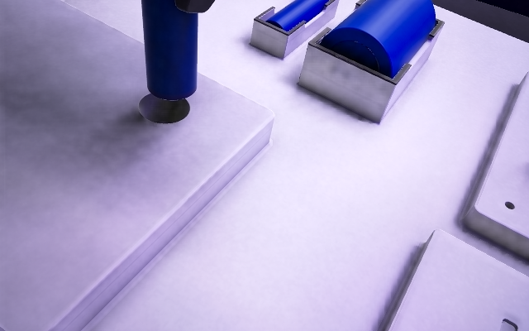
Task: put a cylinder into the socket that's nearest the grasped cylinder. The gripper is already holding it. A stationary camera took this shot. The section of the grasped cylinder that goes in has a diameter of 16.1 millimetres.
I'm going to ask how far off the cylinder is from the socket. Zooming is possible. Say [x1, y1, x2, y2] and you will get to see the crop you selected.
[60, 0, 230, 170]
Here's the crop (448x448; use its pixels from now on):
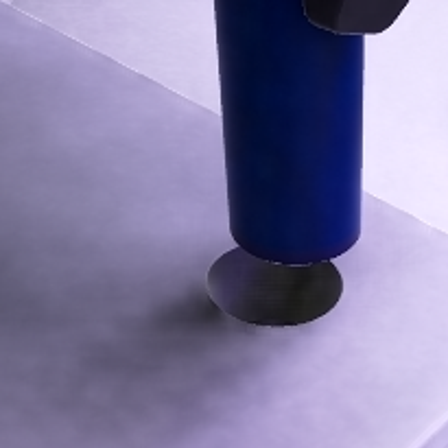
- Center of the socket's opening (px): [275, 281]
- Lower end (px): [296, 229]
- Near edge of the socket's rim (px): [274, 325]
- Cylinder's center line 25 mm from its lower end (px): [290, 41]
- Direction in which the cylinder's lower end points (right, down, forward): [-0.11, 0.72, 0.69]
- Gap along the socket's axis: 7.9 mm
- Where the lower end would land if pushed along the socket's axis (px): [294, 278]
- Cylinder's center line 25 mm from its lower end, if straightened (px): [301, 46]
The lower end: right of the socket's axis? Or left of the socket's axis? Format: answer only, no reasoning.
Right
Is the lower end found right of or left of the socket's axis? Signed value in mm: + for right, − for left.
2.4
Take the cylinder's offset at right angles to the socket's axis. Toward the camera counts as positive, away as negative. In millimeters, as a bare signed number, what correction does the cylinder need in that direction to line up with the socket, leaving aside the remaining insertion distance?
0.8
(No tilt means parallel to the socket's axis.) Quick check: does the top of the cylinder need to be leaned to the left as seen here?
No.
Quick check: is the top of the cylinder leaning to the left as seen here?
Yes.
